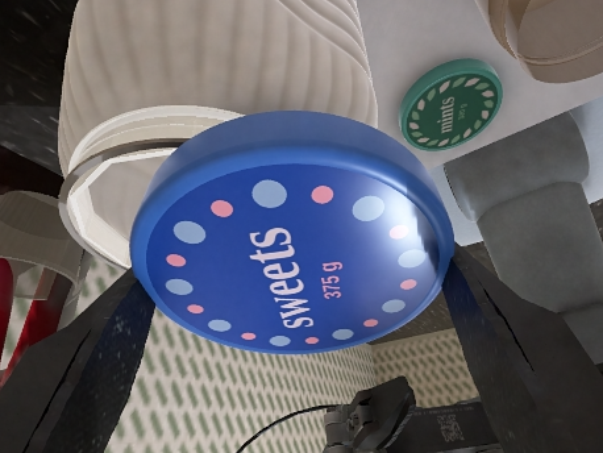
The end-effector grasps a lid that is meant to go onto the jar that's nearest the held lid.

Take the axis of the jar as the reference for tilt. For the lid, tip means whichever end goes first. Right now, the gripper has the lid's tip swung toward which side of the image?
Right
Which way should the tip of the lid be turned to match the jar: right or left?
Left
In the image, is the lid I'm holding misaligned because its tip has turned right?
Yes
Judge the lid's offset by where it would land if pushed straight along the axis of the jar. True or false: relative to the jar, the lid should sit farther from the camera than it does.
True
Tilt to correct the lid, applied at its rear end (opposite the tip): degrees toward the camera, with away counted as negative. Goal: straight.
-13°
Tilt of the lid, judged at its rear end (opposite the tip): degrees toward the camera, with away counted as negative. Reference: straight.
13°
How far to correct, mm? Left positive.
26.5 mm
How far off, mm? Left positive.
-26.5 mm
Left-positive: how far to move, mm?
26.5 mm
